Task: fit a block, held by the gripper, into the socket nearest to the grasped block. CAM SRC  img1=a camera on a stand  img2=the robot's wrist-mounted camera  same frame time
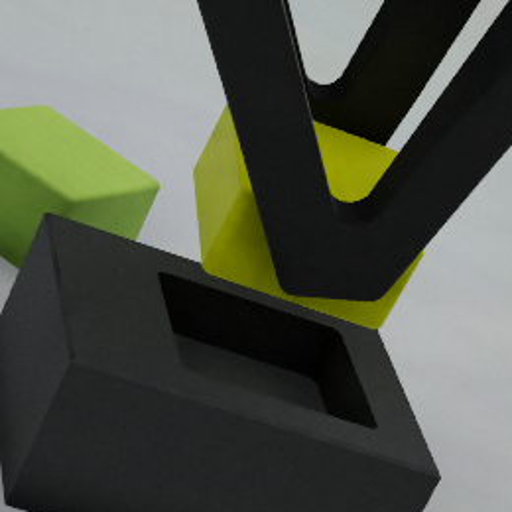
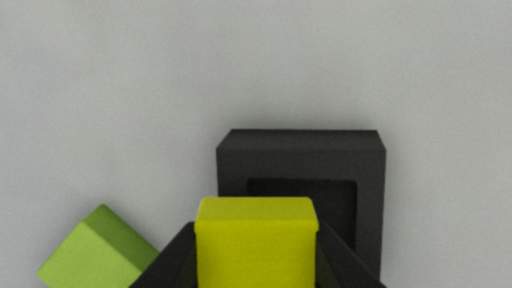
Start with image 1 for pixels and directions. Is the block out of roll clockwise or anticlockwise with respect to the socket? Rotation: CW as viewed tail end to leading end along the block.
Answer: Clockwise
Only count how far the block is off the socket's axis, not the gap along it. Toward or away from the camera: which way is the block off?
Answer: Away from the camera
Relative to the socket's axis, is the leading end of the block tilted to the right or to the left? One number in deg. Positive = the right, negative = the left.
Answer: -2
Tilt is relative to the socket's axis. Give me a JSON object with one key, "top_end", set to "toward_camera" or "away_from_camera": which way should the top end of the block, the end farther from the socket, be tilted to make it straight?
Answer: {"top_end": "away_from_camera"}
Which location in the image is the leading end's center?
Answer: (283, 250)
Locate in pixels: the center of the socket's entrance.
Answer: (265, 348)
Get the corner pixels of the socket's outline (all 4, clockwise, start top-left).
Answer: (156, 269), (339, 329), (380, 431), (182, 368)
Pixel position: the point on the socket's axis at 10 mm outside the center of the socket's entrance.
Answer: (293, 289)
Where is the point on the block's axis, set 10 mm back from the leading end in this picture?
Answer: (312, 196)
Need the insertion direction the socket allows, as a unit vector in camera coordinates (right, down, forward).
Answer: [-0.39, 0.83, 0.39]
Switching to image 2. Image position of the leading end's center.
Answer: (256, 246)
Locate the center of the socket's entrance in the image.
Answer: (300, 230)
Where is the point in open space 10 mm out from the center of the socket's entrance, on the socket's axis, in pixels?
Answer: (299, 246)
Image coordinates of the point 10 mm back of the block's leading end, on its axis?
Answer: (256, 266)
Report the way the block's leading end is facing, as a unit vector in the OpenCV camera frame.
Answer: [0.00, -0.27, 0.96]
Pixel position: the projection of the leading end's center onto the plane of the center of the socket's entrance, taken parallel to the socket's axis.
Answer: (261, 228)
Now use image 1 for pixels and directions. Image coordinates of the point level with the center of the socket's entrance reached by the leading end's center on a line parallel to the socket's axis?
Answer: (253, 312)
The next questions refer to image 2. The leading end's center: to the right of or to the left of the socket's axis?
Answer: Left
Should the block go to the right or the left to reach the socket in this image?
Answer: The right
